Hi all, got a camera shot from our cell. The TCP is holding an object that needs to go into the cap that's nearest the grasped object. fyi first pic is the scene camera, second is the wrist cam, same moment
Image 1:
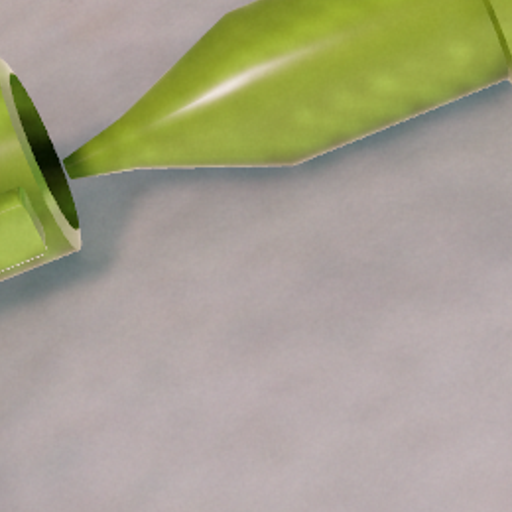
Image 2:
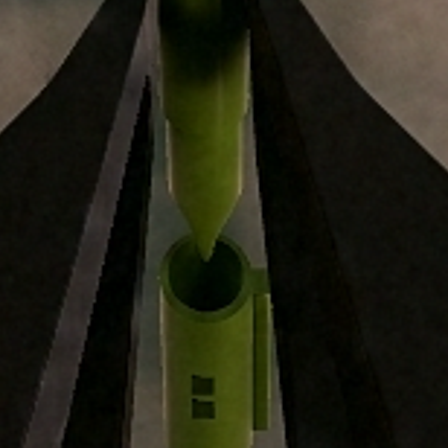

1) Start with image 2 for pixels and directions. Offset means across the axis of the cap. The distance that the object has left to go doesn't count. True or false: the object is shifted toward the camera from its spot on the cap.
False
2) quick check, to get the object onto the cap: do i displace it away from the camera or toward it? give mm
toward the camera, 2.1 mm
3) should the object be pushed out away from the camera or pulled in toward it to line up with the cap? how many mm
pulled in toward the camera, 2.1 mm
